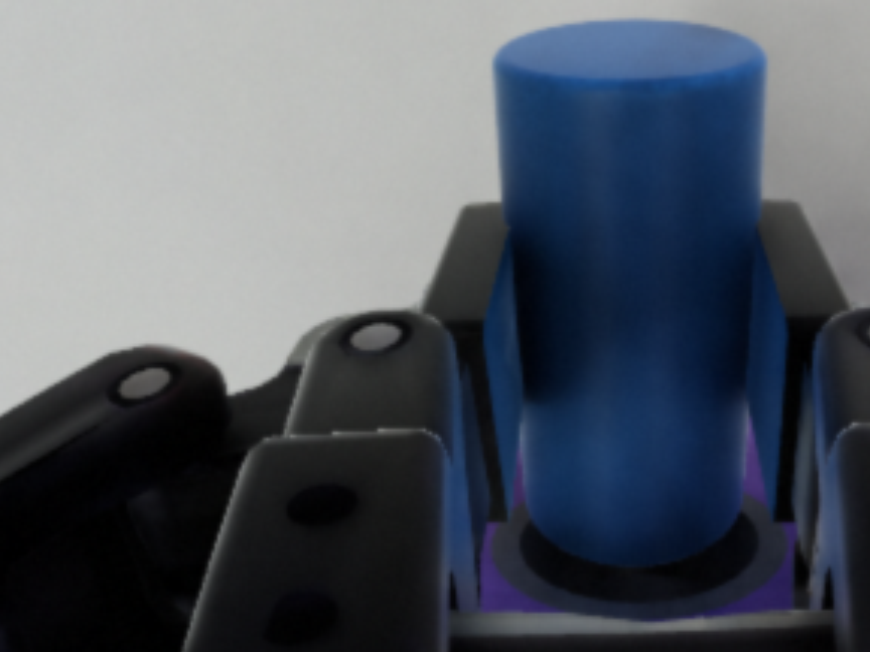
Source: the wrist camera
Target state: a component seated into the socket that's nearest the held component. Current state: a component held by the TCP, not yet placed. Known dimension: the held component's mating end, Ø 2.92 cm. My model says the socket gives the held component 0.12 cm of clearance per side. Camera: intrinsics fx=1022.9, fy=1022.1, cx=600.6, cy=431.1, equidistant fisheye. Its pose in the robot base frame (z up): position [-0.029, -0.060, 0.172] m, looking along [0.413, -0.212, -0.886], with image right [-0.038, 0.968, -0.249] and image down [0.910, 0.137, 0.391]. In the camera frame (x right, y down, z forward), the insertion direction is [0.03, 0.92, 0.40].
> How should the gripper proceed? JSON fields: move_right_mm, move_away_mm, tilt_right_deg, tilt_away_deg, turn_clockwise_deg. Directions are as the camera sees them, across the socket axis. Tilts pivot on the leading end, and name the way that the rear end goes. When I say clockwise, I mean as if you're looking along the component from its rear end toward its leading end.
{"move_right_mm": 0.6, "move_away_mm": -4.8, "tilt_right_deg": 0, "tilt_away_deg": 12, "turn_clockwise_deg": 0}

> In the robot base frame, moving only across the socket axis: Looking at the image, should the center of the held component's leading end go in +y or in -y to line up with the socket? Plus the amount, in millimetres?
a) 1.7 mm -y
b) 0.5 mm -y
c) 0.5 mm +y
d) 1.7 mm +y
d

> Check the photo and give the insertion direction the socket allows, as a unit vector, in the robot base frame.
[1.00, 0.07, 0.00]

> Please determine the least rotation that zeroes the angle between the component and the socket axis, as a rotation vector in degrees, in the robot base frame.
[1, -12, 3]
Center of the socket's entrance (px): (639, 537)
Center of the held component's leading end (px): (634, 496)
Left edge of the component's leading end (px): (525, 497)
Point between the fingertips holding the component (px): (632, 269)
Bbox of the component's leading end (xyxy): [525, 433, 741, 570]
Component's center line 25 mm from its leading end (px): (632, 334)
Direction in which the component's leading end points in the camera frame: [0.02, 0.81, 0.58]
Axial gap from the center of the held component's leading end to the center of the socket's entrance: 3.6 mm
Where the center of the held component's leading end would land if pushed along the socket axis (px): (634, 519)
